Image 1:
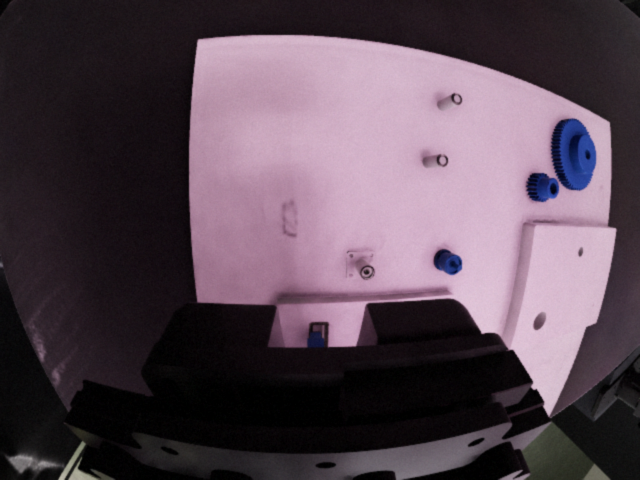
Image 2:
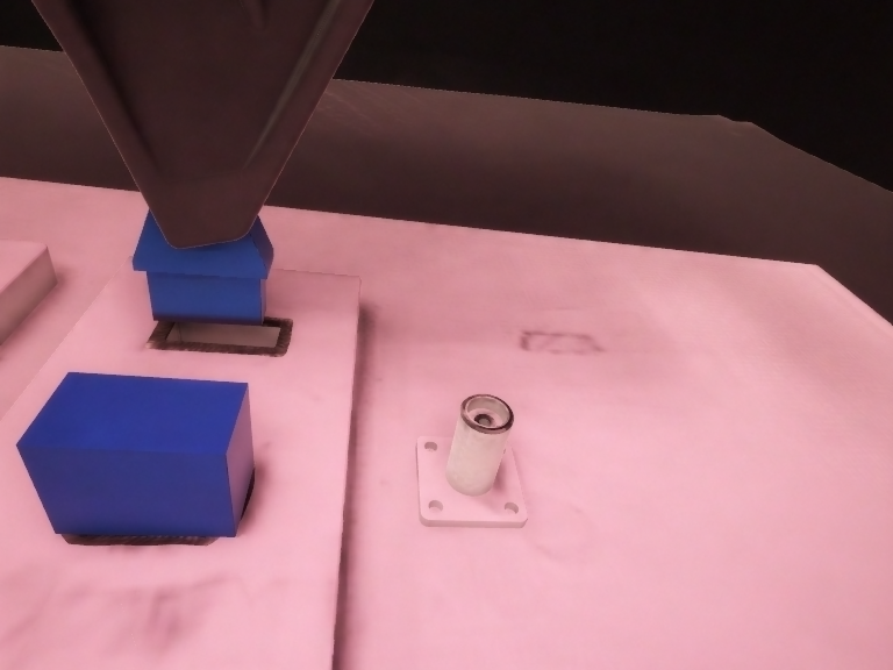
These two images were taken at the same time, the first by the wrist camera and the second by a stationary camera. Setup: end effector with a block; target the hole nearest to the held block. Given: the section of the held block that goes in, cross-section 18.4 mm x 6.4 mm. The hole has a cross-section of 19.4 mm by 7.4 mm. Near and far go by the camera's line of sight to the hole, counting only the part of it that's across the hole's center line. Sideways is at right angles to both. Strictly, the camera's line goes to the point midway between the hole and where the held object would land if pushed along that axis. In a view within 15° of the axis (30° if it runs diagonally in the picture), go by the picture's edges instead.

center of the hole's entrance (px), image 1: (318, 338)
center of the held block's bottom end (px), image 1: (315, 344)
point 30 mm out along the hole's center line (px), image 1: (324, 366)
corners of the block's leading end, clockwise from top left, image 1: (309, 331), (320, 331), (321, 356), (311, 356)
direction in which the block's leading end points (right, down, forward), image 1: [-0.03, -0.19, 0.98]
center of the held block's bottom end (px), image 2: (212, 314)
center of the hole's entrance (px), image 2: (225, 331)
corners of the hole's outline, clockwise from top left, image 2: (175, 316), (281, 324), (275, 347), (163, 340)
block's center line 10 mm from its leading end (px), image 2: (208, 265)
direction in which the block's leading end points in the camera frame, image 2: [-0.15, 0.85, 0.51]
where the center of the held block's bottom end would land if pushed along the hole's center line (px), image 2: (213, 325)
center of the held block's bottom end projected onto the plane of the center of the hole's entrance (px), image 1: (315, 342)
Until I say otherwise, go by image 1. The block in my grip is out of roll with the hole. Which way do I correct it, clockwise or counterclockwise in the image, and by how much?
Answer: Clockwise, by 3°.
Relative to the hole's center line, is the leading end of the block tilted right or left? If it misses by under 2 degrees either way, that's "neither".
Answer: right
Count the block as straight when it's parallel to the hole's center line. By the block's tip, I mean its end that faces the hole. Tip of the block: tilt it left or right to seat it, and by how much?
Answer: Left by 5°
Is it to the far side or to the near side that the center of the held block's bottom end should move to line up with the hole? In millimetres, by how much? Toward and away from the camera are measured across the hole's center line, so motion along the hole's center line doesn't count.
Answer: near side, 2 mm
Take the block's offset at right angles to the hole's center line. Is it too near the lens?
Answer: No
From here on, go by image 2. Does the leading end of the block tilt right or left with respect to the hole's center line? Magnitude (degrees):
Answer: left, 1 degree
